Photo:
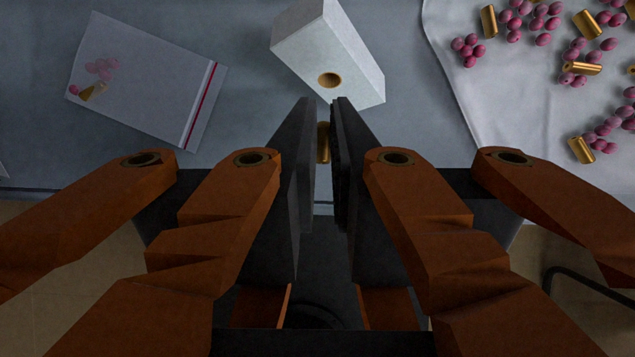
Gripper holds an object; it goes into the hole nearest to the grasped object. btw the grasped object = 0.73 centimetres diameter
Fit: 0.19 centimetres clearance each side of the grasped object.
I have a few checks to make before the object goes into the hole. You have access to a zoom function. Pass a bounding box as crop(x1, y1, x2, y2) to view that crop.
crop(230, 30, 400, 200)
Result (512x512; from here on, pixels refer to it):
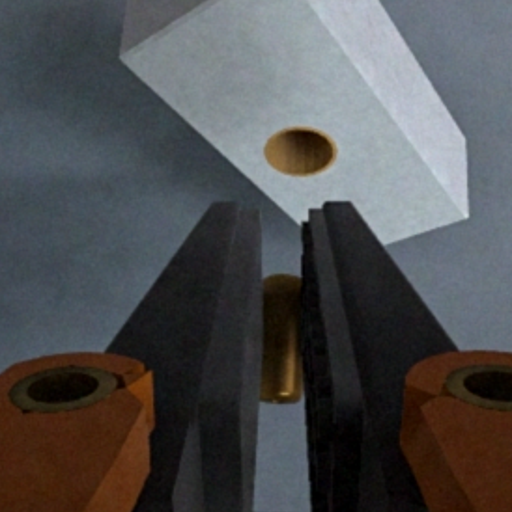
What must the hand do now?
Swing the object's tail end 14° closer to the camera, pivoting on its leading end. Shift the object 1.7 mm right and 2.9 mm farther from the camera. Then guide it straight in.
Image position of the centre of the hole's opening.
(300, 152)
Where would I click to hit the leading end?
(284, 278)
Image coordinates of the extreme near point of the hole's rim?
(301, 129)
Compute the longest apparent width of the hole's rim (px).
65 px
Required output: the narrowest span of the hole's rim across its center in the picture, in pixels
45 px
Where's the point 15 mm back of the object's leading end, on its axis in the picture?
(280, 373)
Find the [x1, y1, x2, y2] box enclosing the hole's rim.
[268, 129, 333, 174]
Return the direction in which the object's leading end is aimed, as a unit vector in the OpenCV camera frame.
[0.04, -1.00, 0.06]
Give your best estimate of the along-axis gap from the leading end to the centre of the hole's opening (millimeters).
26.3 mm
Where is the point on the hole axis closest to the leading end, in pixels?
(294, 288)
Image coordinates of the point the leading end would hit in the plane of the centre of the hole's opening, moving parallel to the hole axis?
(291, 140)
